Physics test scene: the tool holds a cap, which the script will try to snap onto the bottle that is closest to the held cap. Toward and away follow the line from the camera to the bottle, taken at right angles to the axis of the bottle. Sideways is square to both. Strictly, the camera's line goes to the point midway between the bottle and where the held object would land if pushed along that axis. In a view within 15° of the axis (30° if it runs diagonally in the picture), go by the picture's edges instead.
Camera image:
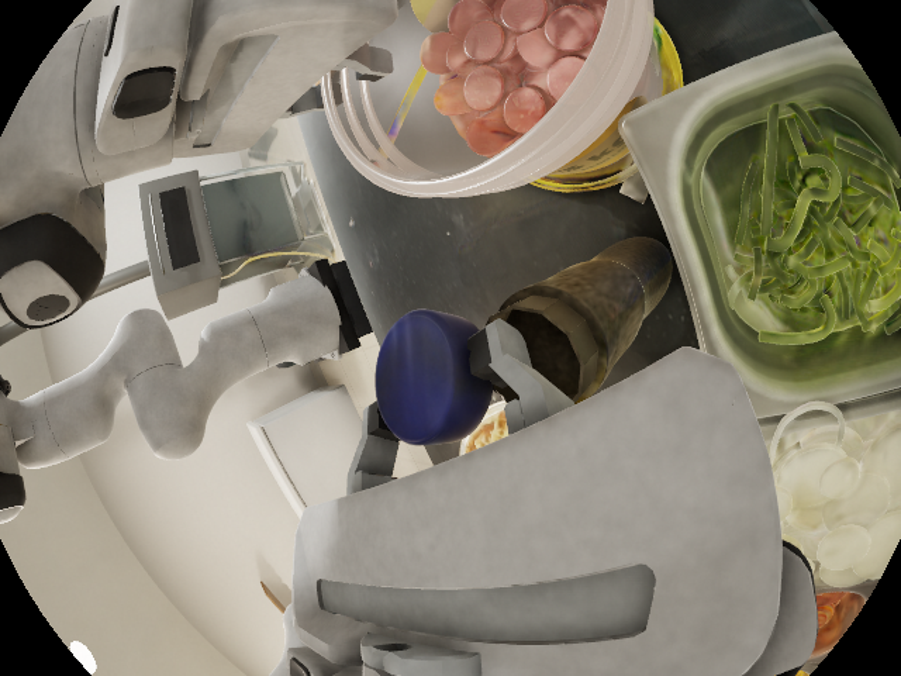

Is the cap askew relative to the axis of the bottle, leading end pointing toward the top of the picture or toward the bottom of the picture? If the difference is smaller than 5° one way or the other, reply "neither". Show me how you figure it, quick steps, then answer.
Leading end at [444, 378]
20 mm back along its center line: [409, 376]
If it were straight, that would be at [411, 399]
The difference has a component of 19.8 px toward the top of the picture
At about 2.44 px/mm, that's 19.8 / 2.44 = 8.1 mm
Its rear end leans asin(8.1 / 20) = 24° that way, so its leading end points toward the bottom of the picture
=> down
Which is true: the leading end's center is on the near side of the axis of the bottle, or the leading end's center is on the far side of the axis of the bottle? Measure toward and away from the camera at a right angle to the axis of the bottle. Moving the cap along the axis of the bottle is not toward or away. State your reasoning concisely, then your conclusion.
Leading end at [444, 378], bottle at [527, 365]
Gap along the axis ≈ 15.6 mm
Pushed straight on, it lands at [467, 364]
Its miss has a component of 48.8 px to the far side
Scale that way ≈ 1.61 px/mm
Offset = 48.8 / 1.61 = 30.3 mm
=> far side
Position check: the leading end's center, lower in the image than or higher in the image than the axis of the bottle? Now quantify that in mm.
higher, 15.3 mm
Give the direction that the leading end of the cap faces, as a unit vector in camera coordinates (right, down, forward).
[0.71, 0.13, 0.69]
